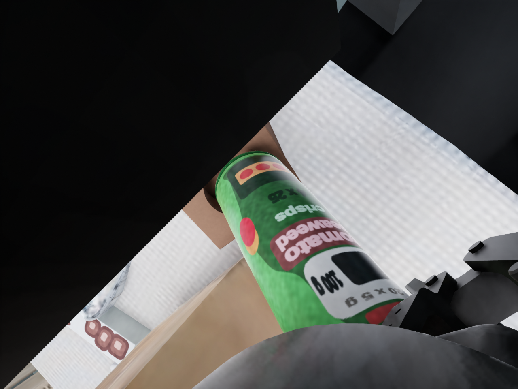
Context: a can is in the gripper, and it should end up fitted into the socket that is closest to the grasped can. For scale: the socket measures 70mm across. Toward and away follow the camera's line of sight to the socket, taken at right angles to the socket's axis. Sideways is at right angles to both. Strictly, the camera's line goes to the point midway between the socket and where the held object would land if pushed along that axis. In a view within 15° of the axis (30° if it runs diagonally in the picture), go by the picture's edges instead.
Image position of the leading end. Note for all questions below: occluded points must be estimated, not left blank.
(250,184)
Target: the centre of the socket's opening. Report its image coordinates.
(240,183)
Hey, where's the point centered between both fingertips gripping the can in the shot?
(368,349)
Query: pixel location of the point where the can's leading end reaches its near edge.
(236,155)
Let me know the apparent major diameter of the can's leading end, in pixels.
74
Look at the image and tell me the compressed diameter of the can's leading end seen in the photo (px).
60
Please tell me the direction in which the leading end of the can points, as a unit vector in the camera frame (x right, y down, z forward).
[-0.34, -0.50, 0.80]
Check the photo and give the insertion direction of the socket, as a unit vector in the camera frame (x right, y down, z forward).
[-0.24, -0.41, 0.88]
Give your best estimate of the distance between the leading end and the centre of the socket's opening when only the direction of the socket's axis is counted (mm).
13.4
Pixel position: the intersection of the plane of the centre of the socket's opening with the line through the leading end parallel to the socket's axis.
(247,179)
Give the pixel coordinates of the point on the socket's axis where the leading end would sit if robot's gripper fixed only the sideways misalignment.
(243,189)
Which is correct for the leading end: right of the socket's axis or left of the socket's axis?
Right
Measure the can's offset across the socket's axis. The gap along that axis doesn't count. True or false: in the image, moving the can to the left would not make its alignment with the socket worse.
True
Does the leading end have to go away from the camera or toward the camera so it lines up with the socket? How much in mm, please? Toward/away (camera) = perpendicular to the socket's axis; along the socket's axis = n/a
0.5 mm away
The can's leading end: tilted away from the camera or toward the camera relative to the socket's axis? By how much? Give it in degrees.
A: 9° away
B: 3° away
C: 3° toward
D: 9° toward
D
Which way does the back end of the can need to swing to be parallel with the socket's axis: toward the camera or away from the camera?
Toward
